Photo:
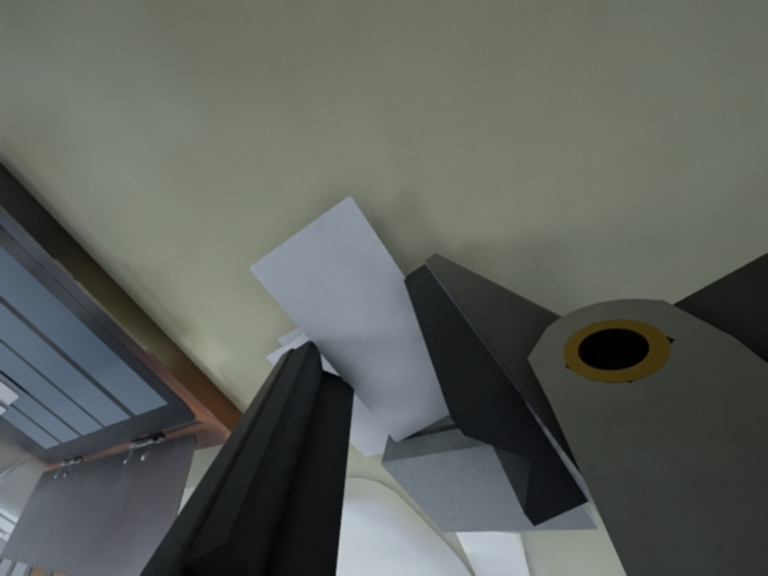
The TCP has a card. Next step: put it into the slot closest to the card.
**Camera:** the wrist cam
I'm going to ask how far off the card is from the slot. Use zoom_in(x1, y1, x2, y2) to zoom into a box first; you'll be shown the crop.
zoom_in(190, 170, 560, 540)
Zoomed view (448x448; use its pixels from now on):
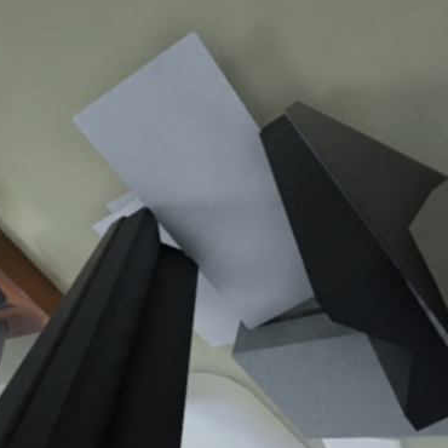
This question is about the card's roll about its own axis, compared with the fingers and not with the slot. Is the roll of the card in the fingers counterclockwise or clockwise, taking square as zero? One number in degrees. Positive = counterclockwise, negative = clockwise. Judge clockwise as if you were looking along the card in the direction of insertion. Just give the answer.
-1
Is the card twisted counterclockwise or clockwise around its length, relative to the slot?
counterclockwise
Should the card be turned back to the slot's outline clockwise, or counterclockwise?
clockwise
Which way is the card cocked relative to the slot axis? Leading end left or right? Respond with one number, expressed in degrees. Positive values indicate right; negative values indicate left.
-1
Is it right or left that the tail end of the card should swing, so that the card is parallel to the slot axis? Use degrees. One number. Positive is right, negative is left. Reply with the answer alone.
-1
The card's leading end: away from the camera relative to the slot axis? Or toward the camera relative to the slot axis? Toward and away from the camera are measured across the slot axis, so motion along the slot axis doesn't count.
away
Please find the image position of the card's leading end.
(301, 301)
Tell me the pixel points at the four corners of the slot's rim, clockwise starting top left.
(257, 320), (371, 296), (372, 303), (256, 326)
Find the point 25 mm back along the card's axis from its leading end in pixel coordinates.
(252, 236)
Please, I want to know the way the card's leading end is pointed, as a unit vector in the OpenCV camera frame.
[0.55, 0.79, 0.27]
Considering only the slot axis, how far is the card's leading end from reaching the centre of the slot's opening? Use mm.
2 mm
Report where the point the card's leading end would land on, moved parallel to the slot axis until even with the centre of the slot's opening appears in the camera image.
(305, 307)
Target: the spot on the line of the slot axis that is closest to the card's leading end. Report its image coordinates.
(305, 306)
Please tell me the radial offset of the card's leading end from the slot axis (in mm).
3
